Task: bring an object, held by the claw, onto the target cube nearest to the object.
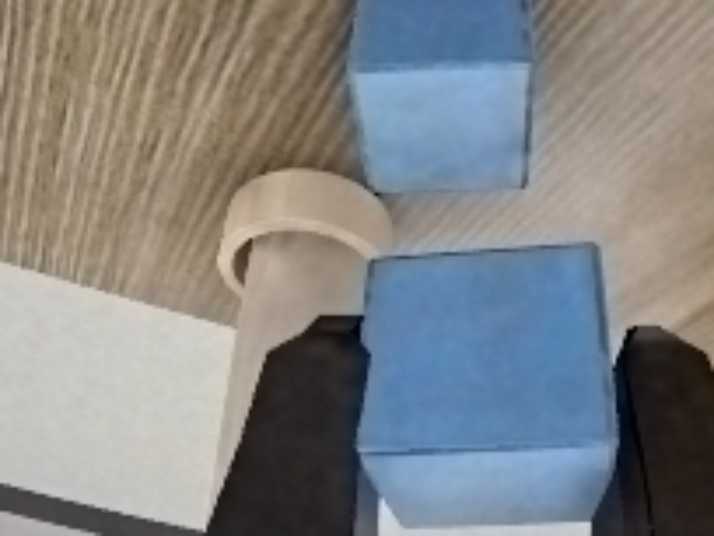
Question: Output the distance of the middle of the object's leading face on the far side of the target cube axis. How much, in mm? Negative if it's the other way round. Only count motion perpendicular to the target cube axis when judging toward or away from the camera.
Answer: 0
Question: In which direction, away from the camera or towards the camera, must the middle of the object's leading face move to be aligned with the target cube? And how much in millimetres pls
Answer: 0 mm
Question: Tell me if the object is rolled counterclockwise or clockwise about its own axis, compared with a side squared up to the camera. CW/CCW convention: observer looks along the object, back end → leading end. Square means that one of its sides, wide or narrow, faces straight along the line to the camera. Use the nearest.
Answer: counterclockwise
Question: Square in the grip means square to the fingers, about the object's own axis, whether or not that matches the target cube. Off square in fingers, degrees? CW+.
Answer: -7°
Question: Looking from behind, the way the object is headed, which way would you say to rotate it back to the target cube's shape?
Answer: Clockwise.
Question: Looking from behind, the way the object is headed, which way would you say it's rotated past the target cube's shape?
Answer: Counterclockwise.
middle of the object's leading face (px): (492, 309)
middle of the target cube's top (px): (444, 134)
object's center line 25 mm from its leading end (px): (494, 480)
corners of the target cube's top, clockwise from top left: (343, 67), (536, 62), (530, 194), (367, 196)
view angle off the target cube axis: 46 degrees
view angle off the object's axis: 58 degrees
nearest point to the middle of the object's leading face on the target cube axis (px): (439, 311)
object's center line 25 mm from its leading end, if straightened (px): (493, 479)
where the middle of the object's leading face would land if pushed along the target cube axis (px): (489, 132)
